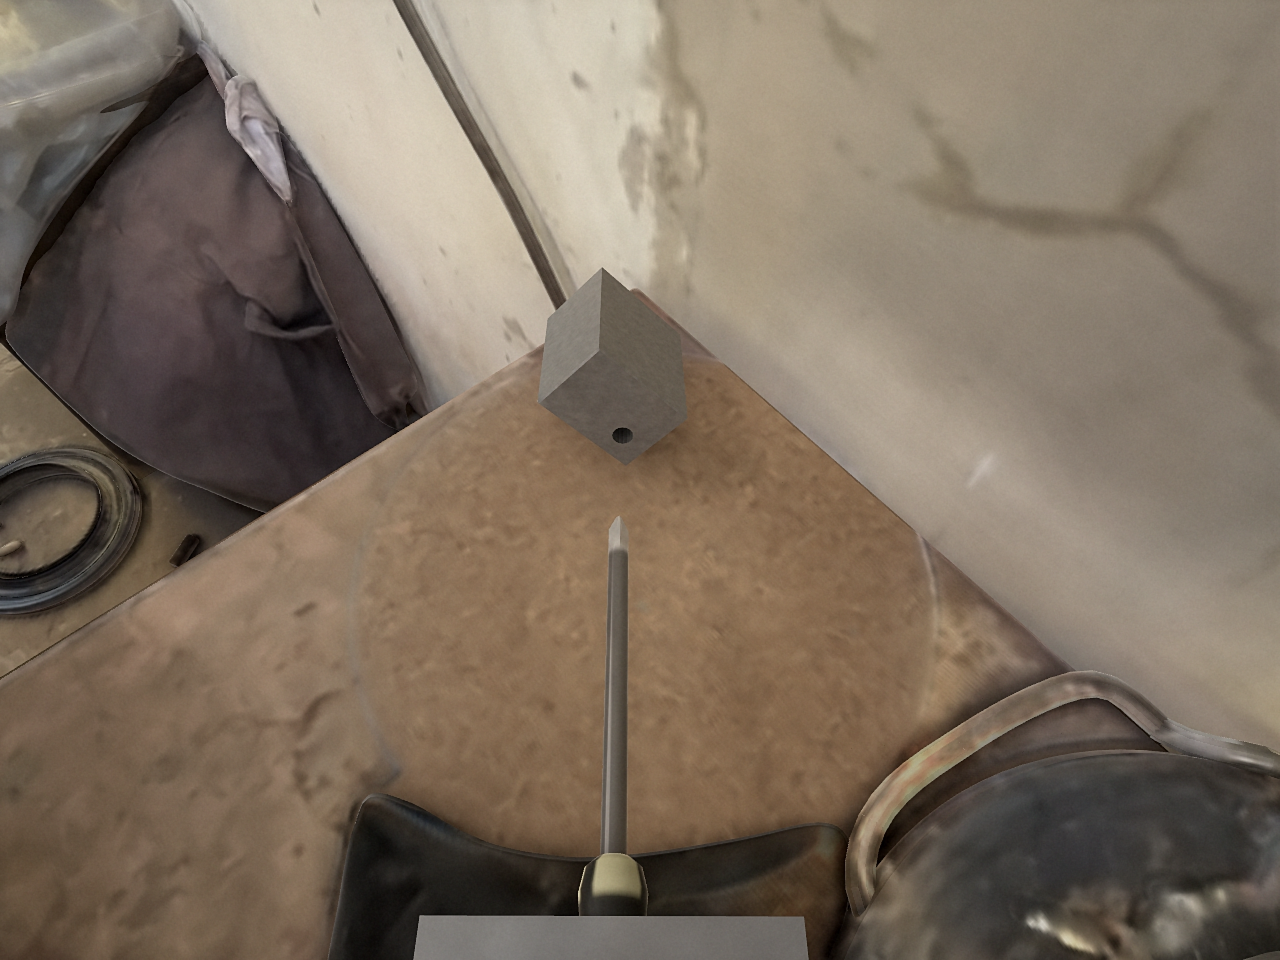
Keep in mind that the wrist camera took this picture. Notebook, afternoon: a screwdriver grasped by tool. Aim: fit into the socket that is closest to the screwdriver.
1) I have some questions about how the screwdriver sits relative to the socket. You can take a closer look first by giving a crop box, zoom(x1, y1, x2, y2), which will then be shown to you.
zoom(470, 350, 760, 640)
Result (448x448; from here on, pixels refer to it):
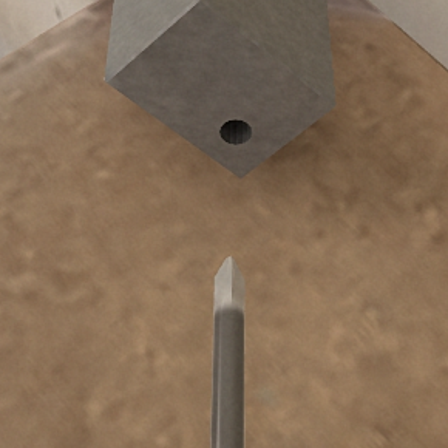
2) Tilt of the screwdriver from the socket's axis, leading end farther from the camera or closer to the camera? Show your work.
If it were straight, the screwdriver would be seen about 46° from end-on
It's seen about 47° from end-on
Its rear end leans 47 - 46 = 1° farther from the camera, so its leading end points closer to the camera
=> Closer
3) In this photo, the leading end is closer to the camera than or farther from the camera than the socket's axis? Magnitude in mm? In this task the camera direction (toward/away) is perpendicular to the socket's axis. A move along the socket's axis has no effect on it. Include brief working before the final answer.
Leading end at (230, 258), socket at (235, 132)
Gap along the axis ≈ 36.8 mm
Pushed straight in, it lands at (230, 125)
Its miss has a component of 6.8 px closer to the camera
Scale that way ≈ 3.84 px/mm
Offset = 6.8 / 3.84 = 1.8 mm
=> 1.8 mm closer
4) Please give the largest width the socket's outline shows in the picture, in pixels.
33
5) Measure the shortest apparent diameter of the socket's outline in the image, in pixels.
25
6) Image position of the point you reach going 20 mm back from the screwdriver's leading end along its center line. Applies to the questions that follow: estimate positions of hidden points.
(228, 346)
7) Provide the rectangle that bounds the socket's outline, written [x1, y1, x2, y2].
[219, 119, 252, 144]
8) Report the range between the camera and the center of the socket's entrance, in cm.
25.5 cm
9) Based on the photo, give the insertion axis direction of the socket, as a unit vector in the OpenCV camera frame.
[-0.01, -0.69, 0.73]
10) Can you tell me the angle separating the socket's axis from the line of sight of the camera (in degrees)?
40
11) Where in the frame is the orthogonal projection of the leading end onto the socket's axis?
(235, 264)
